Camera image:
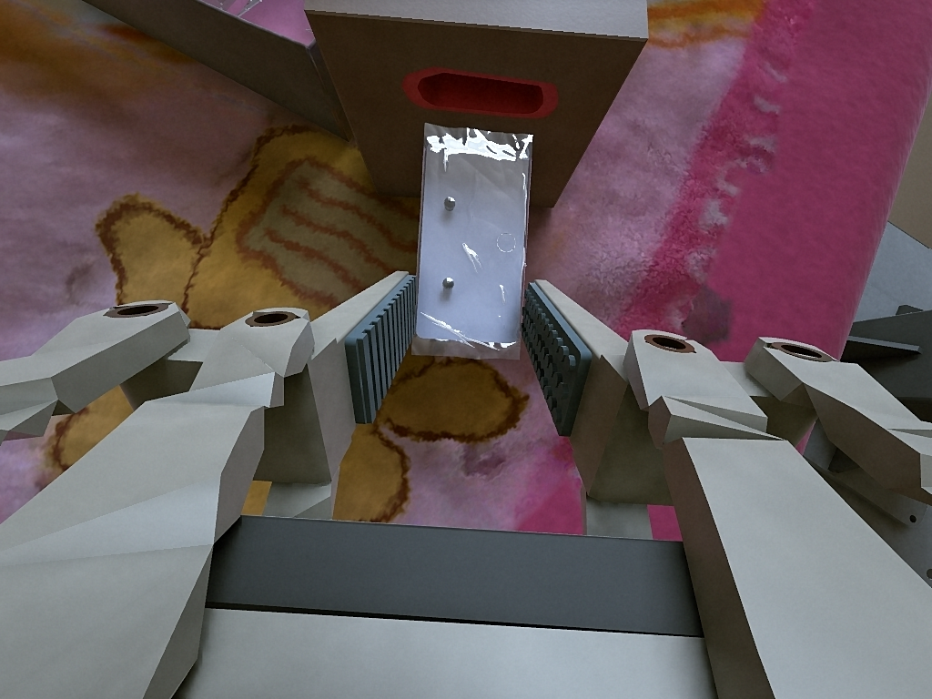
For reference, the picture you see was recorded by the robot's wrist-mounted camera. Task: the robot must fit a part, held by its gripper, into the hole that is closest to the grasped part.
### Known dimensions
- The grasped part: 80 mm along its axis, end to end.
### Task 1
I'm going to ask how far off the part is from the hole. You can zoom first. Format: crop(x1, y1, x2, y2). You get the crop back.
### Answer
crop(240, 0, 750, 510)
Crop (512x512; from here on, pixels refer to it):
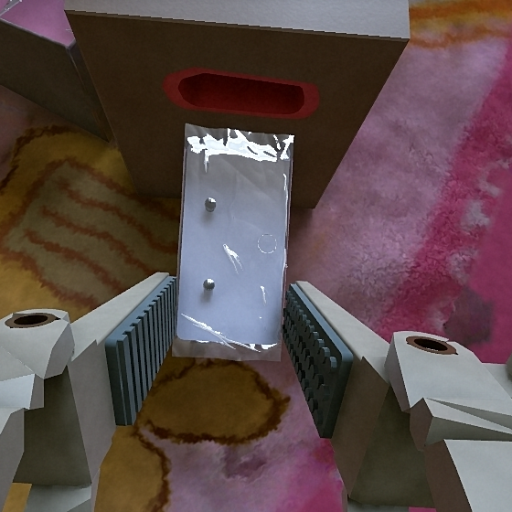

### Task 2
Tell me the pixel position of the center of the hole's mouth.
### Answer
[242, 94]

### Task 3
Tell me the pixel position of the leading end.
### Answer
[240, 129]

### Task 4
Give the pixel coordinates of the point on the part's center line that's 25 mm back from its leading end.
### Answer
[235, 201]

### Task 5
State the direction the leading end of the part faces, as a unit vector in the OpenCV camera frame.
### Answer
[0.06, -1.00, 0.00]

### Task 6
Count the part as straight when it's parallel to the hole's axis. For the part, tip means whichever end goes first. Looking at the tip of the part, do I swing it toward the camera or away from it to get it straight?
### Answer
Away

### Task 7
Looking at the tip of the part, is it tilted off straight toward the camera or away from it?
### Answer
Toward

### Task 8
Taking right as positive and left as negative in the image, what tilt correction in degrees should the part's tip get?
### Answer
-2°

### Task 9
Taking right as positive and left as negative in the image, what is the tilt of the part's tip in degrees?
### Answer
2°

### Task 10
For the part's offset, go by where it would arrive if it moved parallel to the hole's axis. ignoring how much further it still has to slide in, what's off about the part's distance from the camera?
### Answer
it's too far

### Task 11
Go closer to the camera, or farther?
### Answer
Closer.

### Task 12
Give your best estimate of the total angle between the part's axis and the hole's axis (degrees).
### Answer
7 degrees
